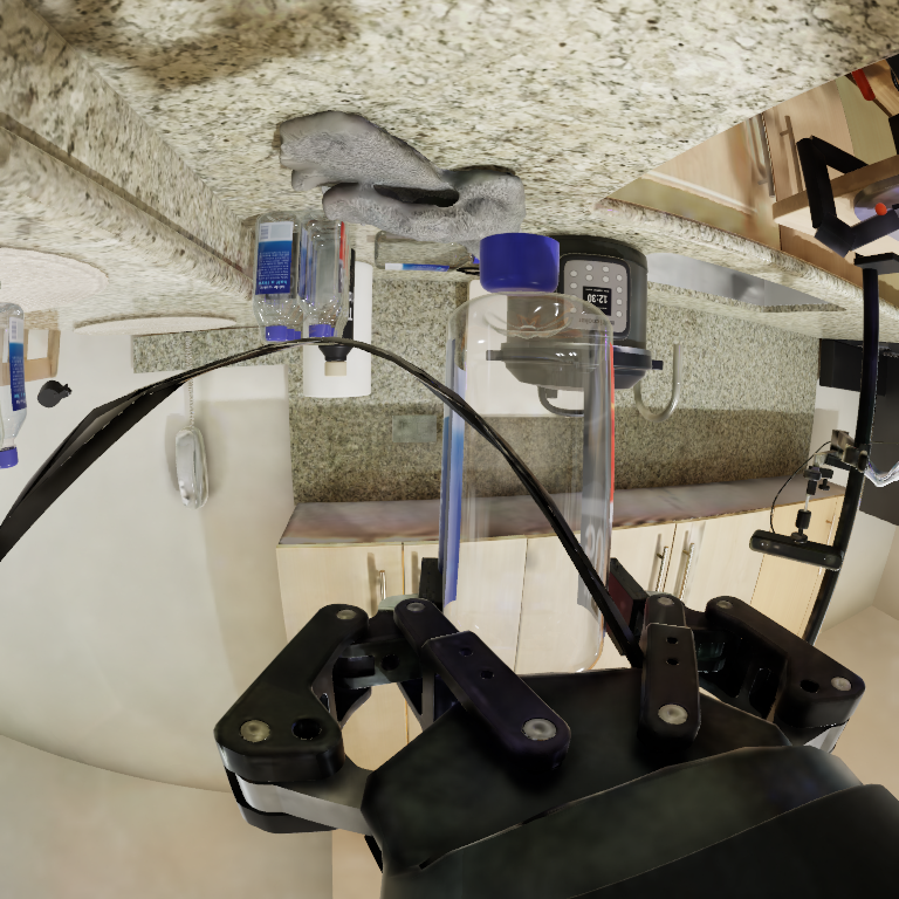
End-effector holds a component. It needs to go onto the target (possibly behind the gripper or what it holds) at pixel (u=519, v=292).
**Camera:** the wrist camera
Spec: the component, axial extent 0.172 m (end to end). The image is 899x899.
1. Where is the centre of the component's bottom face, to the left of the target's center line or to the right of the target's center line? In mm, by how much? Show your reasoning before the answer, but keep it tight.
Leading end at (527, 314), target at (519, 292)
Gap along the axis ≈ 8.3 mm
Pushed straight on, it lands at (528, 294)
Its miss has a component of 9.0 px right
Scale that way ≈ 2.55 px/mm
Offset = 9.0 / 2.55 = 3.5 mm
Answer: Right, 3.5 mm

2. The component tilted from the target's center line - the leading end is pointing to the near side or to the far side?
Far side

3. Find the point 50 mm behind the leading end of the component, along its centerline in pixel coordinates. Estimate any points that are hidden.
(526, 440)

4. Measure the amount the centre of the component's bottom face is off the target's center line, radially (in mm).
5.6 mm
